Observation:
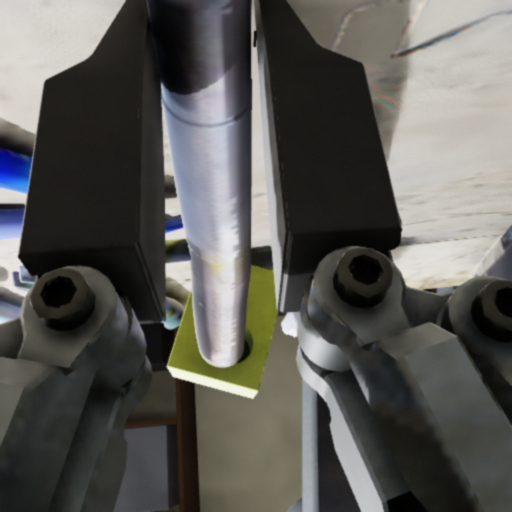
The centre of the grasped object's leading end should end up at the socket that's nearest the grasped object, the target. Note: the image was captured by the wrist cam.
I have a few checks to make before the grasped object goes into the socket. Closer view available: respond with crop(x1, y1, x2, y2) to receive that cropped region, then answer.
crop(120, 240, 310, 430)
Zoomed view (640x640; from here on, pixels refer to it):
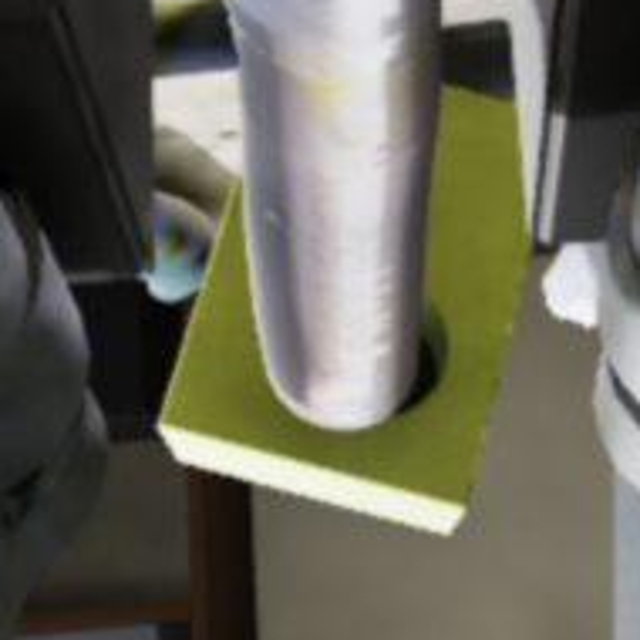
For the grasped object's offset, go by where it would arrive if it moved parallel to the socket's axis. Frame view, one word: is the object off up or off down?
down
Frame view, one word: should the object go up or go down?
up
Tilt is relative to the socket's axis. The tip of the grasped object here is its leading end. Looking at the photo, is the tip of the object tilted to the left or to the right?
To the right.
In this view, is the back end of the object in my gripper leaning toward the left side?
Yes
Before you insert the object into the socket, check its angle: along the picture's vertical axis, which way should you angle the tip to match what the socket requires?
Up
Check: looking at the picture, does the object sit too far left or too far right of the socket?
Too far left
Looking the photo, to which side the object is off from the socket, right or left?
Left
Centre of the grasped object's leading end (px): (342, 360)
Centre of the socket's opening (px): (371, 341)
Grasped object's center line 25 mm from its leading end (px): (338, 283)
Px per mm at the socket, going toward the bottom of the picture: 7.6
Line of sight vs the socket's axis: 11°
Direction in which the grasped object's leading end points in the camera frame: [-0.04, 0.48, 0.88]
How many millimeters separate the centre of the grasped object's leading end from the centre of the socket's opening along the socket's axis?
Unclear when looking along the axis: probably 0 to 24 mm. A side view would help.
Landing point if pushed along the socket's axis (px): (341, 383)
